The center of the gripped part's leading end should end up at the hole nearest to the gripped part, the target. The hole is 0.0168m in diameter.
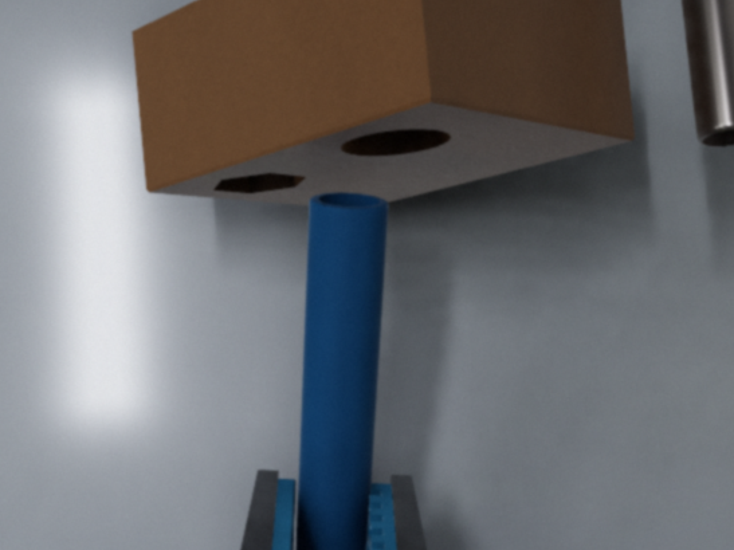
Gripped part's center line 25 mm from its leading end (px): (341, 352)
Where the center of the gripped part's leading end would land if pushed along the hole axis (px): (344, 151)
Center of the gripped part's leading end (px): (349, 200)
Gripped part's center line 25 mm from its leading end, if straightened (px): (364, 360)
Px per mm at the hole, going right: 6.5
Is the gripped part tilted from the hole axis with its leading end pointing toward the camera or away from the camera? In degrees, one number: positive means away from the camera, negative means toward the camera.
-22
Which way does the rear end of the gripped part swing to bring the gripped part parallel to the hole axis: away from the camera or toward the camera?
Toward
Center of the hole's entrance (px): (395, 143)
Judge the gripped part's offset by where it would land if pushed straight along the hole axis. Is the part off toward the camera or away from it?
away
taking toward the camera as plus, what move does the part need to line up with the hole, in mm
+2 mm
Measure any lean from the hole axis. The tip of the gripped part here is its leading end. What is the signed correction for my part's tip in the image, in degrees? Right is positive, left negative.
-9°
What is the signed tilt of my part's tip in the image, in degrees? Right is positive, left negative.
9°
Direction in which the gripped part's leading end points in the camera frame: [0.05, -0.94, -0.35]
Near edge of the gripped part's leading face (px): (346, 208)
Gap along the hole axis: 8 mm
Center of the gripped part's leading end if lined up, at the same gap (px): (400, 192)
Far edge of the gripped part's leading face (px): (351, 192)
